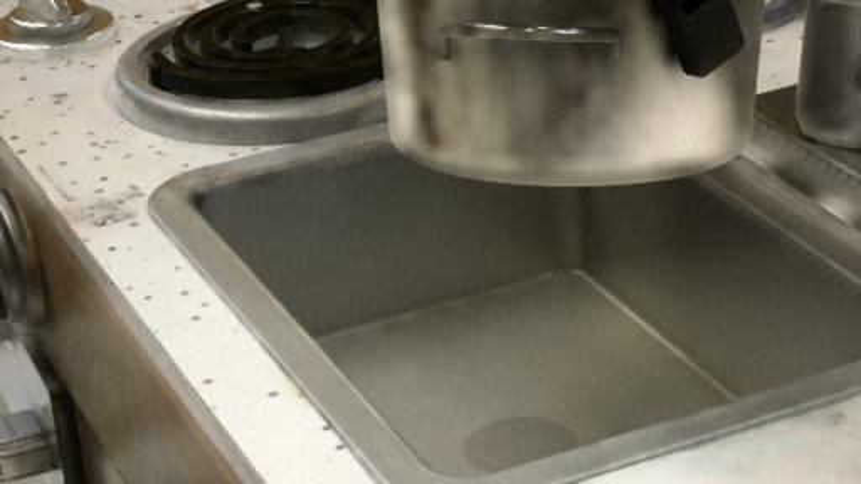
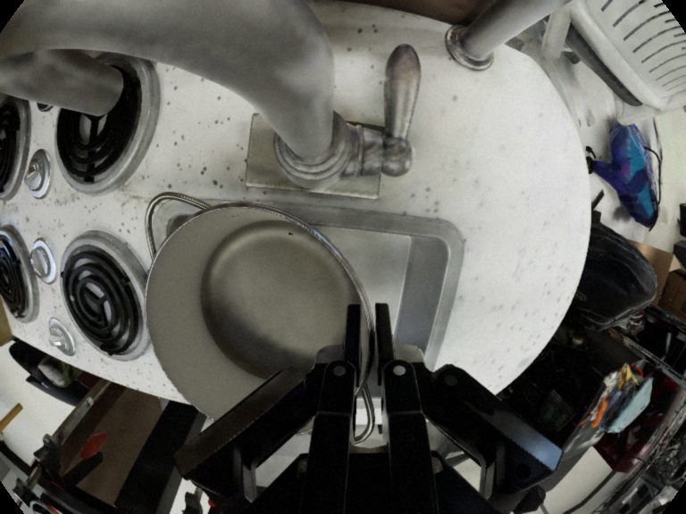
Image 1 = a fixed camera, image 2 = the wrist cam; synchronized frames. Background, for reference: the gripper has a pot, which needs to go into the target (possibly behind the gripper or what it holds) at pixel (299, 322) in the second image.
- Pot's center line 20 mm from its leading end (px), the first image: x=569, y=95
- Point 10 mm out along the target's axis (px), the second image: x=298, y=328
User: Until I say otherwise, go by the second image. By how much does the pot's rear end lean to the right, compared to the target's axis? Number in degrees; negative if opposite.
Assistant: -11
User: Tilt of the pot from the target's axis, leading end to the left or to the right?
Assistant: Right
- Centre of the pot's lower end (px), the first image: x=569, y=155
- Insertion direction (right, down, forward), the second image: [-0.07, -0.26, 0.96]
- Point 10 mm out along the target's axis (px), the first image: x=523, y=228
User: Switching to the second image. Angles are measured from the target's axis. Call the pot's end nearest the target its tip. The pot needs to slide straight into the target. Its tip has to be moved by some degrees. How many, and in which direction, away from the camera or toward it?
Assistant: 7 degrees, toward the camera.
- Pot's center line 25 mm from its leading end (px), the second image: x=264, y=315
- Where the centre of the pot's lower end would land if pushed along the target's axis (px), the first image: x=573, y=220
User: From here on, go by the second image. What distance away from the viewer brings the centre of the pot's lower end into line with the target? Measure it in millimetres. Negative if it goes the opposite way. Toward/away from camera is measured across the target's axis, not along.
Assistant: +22.3
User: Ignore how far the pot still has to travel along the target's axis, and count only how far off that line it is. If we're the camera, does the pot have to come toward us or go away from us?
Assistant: away from us
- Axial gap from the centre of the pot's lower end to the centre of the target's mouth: 23.6 mm
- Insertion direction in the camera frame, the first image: [0.07, 0.90, 0.44]
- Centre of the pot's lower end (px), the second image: x=277, y=305
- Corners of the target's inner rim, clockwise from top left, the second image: x=166, y=212, x=452, y=239, x=411, y=397, x=184, y=378
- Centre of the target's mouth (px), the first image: x=525, y=256
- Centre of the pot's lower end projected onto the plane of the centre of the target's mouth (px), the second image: x=281, y=292
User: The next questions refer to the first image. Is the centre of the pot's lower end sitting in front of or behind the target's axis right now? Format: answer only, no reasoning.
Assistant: Behind
